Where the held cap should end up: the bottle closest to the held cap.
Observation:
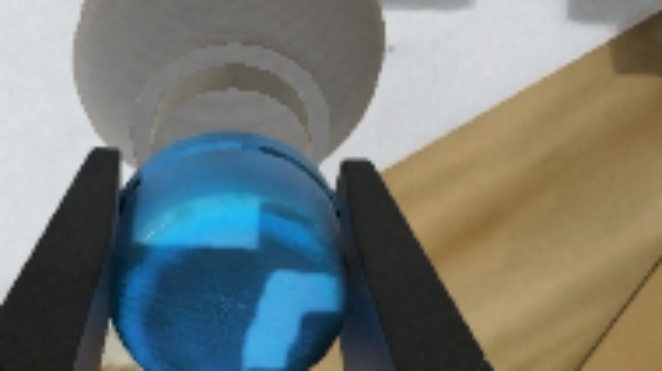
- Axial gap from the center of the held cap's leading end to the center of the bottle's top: 0.0242 m
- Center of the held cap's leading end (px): [226, 232]
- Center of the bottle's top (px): [230, 162]
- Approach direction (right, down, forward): [-0.04, -0.35, 0.94]
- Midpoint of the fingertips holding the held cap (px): [215, 173]
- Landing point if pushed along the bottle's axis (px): [219, 149]
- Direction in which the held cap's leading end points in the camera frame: [-0.04, -0.36, 0.93]
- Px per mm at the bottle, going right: 6.2

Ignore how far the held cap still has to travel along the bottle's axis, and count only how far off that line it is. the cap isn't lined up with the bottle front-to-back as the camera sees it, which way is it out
forward, toward the camera

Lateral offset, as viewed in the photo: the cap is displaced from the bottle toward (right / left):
Left

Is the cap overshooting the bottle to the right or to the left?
left
